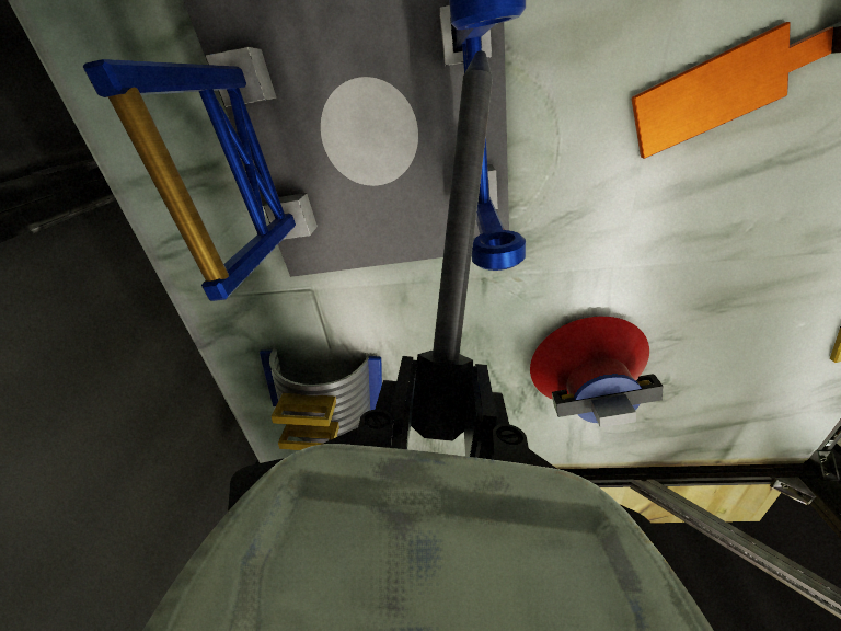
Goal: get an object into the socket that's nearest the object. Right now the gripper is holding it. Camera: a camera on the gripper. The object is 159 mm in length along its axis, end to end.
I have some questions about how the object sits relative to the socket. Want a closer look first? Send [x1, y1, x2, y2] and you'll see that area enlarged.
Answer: [400, 0, 560, 160]
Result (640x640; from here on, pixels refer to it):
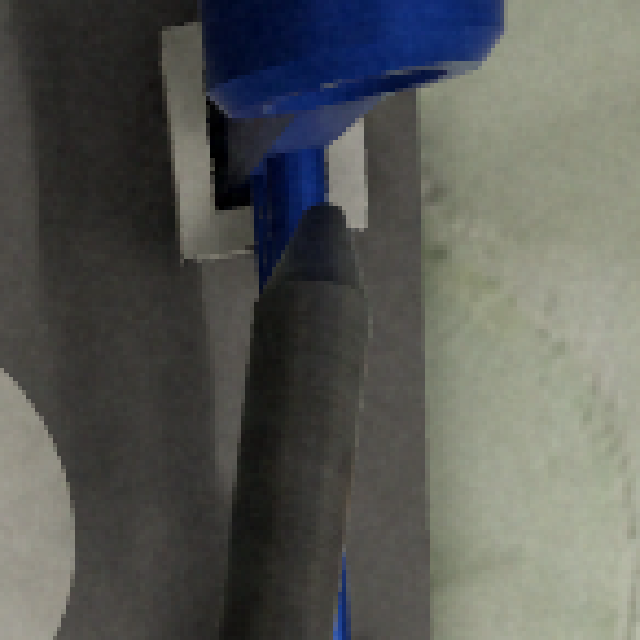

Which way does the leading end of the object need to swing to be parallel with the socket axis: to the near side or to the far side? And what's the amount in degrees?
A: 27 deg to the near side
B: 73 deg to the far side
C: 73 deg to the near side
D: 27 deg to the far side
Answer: A

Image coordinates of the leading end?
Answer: (324,212)

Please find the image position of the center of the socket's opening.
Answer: (353,91)

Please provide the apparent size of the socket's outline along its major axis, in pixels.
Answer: 179

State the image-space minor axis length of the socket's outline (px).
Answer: 17

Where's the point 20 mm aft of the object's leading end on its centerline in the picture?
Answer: (299,425)

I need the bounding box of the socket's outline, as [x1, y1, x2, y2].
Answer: [268, 70, 442, 110]

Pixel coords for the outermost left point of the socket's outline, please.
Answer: (267,109)

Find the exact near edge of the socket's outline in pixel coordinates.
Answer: (354,82)

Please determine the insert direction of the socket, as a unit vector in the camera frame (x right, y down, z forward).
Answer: [-0.15, -0.83, -0.54]

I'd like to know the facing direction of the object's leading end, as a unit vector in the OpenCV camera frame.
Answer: [0.10, -0.99, -0.14]

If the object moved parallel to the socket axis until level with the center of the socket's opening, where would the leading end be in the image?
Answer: (318,99)

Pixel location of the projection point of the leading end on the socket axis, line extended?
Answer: (358,206)
